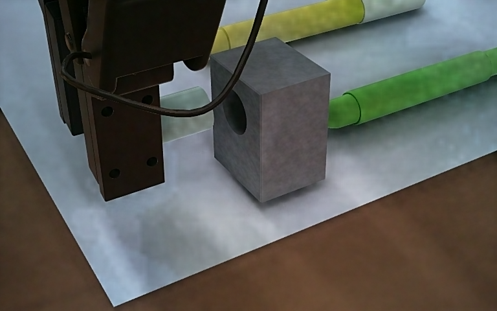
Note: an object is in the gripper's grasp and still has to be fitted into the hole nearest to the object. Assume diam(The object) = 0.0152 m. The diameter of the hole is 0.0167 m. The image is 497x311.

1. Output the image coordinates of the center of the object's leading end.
(204, 107)
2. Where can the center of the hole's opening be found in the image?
(234, 111)
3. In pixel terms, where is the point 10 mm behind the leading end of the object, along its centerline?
(177, 115)
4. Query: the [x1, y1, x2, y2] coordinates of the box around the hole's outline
[222, 88, 246, 134]
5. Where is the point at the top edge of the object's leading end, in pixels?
(197, 86)
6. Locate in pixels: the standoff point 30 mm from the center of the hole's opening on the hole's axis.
(156, 136)
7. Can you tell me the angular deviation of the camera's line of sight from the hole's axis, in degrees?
65
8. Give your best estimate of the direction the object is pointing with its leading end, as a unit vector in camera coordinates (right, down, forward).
[0.88, -0.29, 0.37]
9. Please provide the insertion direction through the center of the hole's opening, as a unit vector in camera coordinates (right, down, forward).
[0.86, -0.29, 0.42]
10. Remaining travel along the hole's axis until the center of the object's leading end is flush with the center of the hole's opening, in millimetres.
10.2 mm
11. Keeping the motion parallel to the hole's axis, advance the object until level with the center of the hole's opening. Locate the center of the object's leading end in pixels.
(230, 99)
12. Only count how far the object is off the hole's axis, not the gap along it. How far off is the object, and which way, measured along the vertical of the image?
4.5 mm toward the top
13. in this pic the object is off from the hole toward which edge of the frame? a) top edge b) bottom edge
a
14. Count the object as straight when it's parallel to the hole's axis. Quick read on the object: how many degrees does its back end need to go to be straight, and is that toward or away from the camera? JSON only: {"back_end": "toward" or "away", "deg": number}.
{"back_end": "toward", "deg": 3}
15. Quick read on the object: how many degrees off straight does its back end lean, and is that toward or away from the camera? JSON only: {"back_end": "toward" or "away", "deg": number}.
{"back_end": "away", "deg": 3}
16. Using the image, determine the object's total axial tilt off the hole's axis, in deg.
3
